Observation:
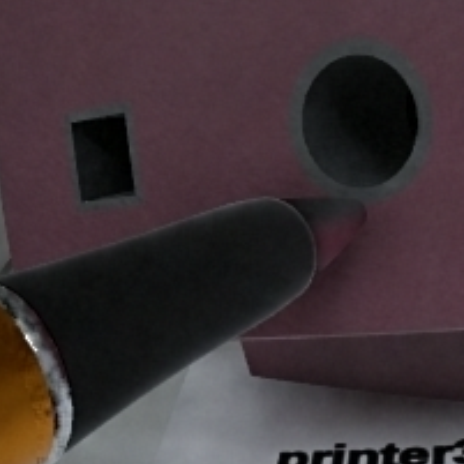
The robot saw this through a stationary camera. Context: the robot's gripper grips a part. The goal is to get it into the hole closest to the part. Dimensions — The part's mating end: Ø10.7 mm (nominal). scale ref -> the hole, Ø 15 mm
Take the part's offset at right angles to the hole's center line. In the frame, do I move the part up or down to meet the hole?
up

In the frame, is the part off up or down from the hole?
down

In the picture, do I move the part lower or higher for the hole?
Move it higher in the picture.

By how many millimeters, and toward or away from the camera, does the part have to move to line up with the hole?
3.1 mm toward the camera.

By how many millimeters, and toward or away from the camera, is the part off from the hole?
3.1 mm away from the camera.
